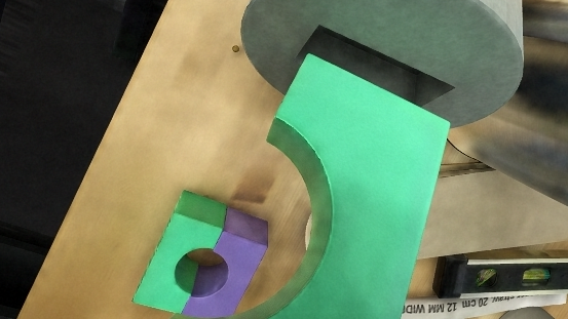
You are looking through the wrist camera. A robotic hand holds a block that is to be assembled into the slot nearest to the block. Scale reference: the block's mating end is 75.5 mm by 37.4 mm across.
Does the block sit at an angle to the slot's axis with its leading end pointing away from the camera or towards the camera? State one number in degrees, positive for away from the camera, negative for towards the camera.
1.3
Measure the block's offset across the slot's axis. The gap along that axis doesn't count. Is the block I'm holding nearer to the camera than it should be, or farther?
It's farther than it should be.
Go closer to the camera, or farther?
Closer.
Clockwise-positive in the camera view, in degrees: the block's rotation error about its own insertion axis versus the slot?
-8.0°
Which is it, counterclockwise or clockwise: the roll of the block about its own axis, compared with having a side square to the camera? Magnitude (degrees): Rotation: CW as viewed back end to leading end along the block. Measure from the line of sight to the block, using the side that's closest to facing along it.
10.0° clockwise
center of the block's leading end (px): [367, 102]
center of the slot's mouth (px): [371, 74]
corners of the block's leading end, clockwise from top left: [308, 50], [451, 122], [415, 144], [294, 84]
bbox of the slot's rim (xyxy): [293, 23, 456, 112]
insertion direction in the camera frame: [0.22, -0.86, 0.47]
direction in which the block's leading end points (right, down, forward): [0.36, -0.81, 0.47]
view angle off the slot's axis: 57.4°
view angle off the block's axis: 60.9°
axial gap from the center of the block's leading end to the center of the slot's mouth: 14 mm
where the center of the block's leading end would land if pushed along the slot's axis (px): [372, 78]
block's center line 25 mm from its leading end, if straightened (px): [358, 147]
